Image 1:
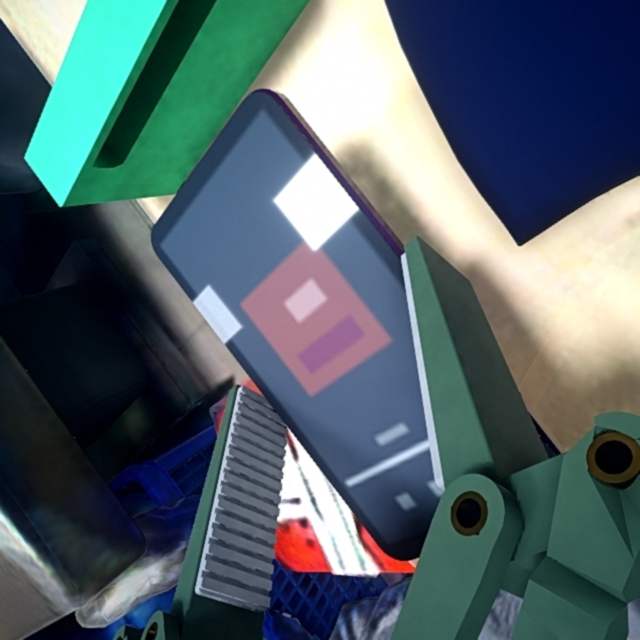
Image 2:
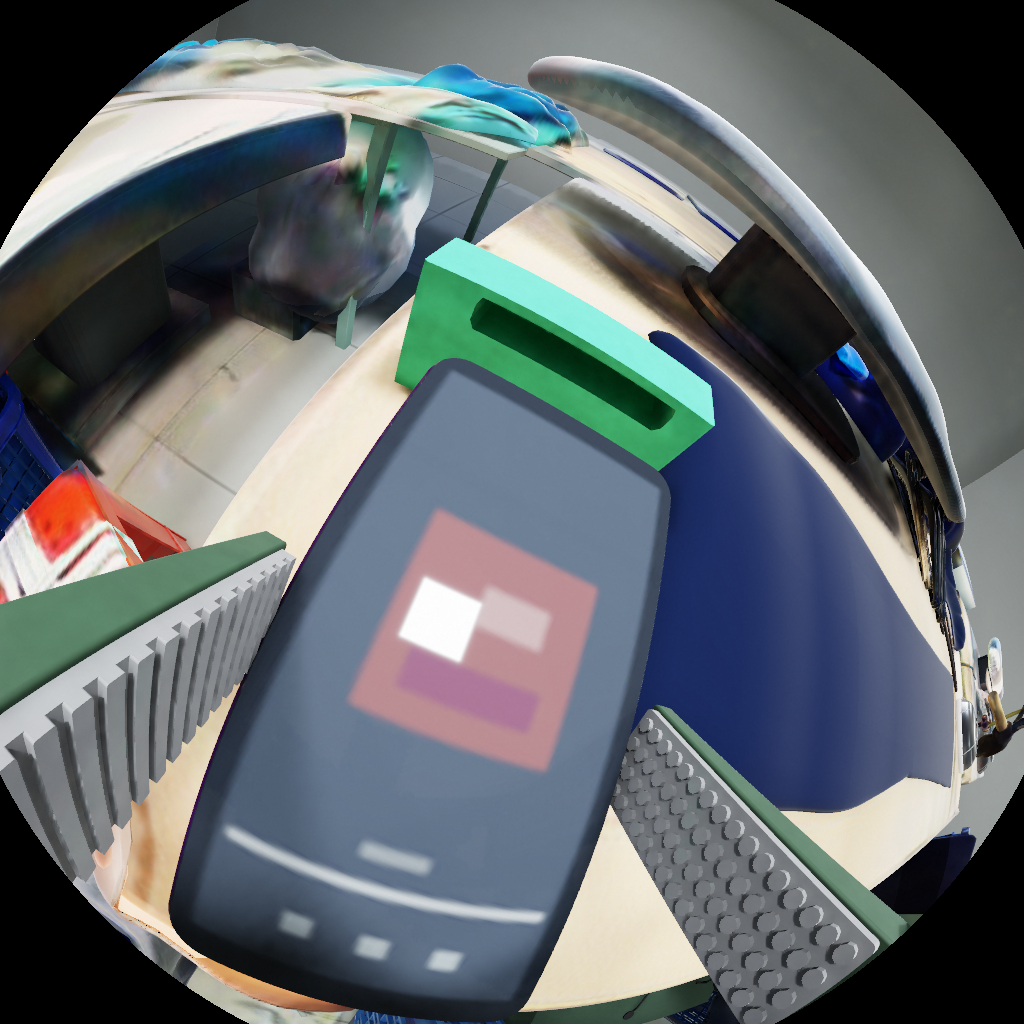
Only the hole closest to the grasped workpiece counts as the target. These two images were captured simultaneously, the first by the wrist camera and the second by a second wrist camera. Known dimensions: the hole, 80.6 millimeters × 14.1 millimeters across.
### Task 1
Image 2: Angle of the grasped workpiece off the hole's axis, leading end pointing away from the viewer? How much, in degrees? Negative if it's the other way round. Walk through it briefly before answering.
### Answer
If it were straight, the grasped workpiece would be seen about 43° from end-on
It's seen about 44° from end-on
Its tail end leans 44 - 43 = 1° away from the viewer, so its leading end points toward the viewer
Final answer: -1
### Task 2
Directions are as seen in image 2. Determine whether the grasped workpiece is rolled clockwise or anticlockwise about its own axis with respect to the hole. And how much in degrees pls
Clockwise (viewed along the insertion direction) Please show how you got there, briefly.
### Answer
Across its leading end, its midline runs from [455, 361] to [657, 478]
Matched to the hole, that would run from [454, 363] to [658, 477]
So it's rolled about 1° clockwise
Final answer: Clockwise, 1 degree
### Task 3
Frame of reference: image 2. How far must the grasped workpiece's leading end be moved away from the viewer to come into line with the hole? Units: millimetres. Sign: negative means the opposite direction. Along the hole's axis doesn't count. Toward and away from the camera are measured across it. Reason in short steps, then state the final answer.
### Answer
Image 2: leading end at [562, 420], hole at [575, 365]
Image 1: leading end at [199, 166], hole at [151, 86]
Let g be the gap along the axis, d the offset away from image 2's camera, and s the offset to the right in image 2
s ≈ 1.8 mm
In image 2 it looks 15.4 mm out along the axis: 0.57 g + 0.82 d - 0.01 s = 15.4
In image 1 it looks 26.4 mm out along the axis: 0.82 g + 0.39 d - 0.42 s = 26.4
Solving: g = 36.1 mm, d = -6.3 mm
Final answer: 6.3
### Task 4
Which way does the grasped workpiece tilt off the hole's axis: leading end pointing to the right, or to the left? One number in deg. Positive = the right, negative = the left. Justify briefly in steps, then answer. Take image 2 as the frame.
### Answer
Leading end at [562, 420]
50 mm back along its center line: [504, 583]
If it were straight, that would be at [506, 582]
The difference has a component of 1.3 px to the left
At about 4.9 px/mm, that's 1.3 / 4.9 = 0.3 mm
Its tail end leans asin(0.3 / 50) = 0° that way
Final answer: 0
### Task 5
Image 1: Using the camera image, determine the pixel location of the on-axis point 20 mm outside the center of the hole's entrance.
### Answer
[184, 130]
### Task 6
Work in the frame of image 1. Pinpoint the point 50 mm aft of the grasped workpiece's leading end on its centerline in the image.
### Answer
[291, 284]
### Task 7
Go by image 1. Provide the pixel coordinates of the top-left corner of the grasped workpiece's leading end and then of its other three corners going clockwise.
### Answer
[249, 84], [265, 87], [161, 228], [145, 231]
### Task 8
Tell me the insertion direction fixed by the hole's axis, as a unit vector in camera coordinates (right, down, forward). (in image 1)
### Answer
[-0.60, -0.80, 0.05]
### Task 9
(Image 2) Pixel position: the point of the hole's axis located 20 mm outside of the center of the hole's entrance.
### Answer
[563, 399]
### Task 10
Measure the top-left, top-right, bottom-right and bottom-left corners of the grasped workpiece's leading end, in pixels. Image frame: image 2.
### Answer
[459, 351], [665, 471], [648, 484], [451, 371]
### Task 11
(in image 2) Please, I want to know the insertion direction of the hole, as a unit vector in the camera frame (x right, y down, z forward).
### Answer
[0.30, -0.79, 0.53]
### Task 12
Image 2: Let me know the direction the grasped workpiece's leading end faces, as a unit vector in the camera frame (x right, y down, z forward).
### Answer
[0.31, -0.80, 0.52]
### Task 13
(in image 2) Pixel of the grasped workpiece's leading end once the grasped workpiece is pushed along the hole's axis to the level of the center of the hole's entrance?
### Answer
[585, 353]
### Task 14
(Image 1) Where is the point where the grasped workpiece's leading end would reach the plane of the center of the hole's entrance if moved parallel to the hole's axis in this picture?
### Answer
[136, 83]
